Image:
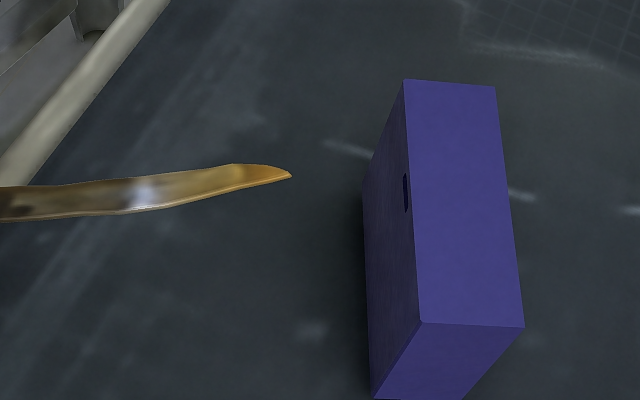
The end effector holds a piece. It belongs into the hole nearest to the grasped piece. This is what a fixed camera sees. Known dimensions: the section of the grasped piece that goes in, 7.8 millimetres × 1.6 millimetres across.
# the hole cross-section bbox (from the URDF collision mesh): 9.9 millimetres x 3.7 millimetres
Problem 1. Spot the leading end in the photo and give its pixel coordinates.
(291, 173)
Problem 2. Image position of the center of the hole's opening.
(405, 192)
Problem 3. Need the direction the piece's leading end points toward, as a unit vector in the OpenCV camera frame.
[1.00, -0.07, 0.04]
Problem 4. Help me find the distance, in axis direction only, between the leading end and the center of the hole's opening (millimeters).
28
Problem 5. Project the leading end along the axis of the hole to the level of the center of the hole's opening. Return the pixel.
(415, 182)
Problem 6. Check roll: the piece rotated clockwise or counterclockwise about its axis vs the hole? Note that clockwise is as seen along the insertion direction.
counterclockwise
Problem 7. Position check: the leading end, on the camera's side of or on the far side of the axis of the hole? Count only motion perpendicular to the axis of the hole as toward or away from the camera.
camera's side
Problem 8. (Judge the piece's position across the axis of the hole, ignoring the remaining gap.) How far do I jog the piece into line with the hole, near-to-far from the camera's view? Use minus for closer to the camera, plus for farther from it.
+8 mm
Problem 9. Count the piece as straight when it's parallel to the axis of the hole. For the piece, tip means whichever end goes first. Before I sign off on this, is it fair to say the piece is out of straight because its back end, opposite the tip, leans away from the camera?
Yes
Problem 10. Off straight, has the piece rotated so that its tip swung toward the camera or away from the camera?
Toward the camera
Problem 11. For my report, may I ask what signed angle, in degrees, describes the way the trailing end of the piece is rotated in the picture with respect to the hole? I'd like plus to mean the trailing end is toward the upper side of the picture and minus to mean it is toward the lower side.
-8.0°
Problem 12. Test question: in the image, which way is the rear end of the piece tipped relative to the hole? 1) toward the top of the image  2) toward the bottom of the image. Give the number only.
2
